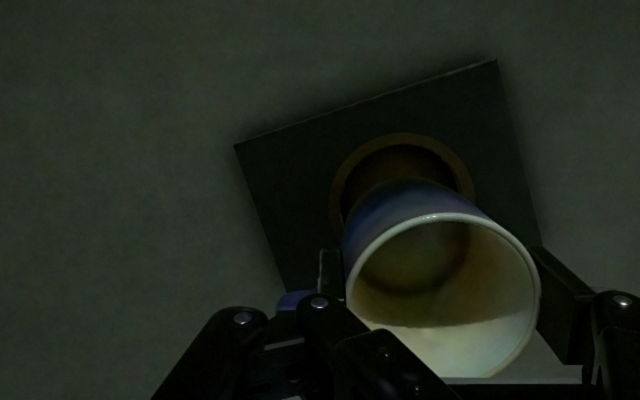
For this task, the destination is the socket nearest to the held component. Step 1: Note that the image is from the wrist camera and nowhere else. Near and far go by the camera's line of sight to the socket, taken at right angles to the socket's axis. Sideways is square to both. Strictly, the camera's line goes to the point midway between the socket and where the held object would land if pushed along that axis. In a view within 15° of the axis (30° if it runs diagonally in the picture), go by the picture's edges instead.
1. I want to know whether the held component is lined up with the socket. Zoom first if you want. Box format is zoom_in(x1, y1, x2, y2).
zoom_in(230, 80, 510, 360)
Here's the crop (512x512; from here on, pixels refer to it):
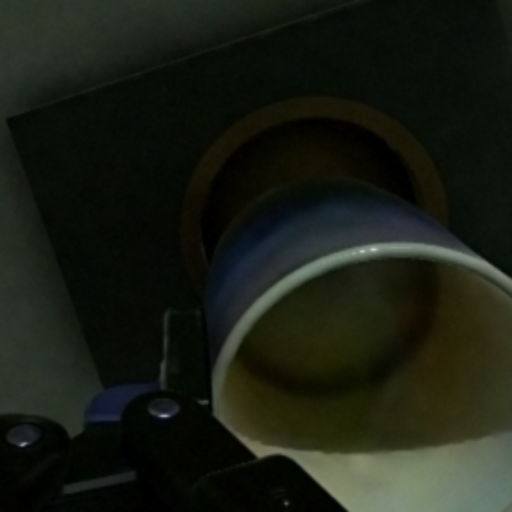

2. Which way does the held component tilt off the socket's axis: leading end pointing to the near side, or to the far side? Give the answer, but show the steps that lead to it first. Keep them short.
If it were straight, the held component would be seen about 18° from end-on
It's seen about 22° from end-on
Its tail end leans 22 - 18 = 4° to the far side, so its leading end points to the near side
So: near side

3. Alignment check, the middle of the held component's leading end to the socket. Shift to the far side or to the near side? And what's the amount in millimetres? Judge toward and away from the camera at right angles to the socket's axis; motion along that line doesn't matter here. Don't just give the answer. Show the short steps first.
Leading end at (319, 282), socket at (313, 230)
Gap along the axis ≈ 27.8 mm
Pushed straight in, it lands at (305, 254)
Its miss has a component of 17.0 px to the far side
Scale that way ≈ 3.56 px/mm
Offset = 17.0 / 3.56 = 4.8 mm
So: 4.8 mm to the near side
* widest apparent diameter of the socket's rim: 229 px
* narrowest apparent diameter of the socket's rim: 218 px
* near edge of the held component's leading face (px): (267, 188)
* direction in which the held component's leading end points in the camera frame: [0.00, -0.28, 0.96]
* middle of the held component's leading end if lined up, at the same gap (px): (328, 255)
